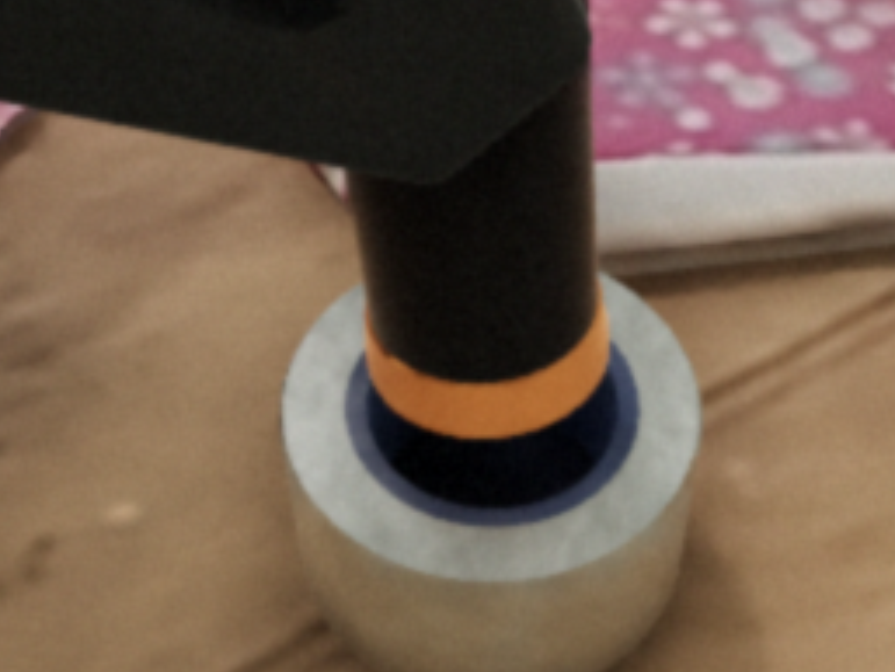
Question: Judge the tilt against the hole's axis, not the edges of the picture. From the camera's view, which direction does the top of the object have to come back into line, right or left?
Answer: Right
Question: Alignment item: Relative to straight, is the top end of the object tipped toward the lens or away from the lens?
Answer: The top end is tipped 6° away from the lens.
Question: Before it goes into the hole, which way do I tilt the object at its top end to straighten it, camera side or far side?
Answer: Camera side
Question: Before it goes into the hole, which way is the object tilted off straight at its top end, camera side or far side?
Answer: Far side
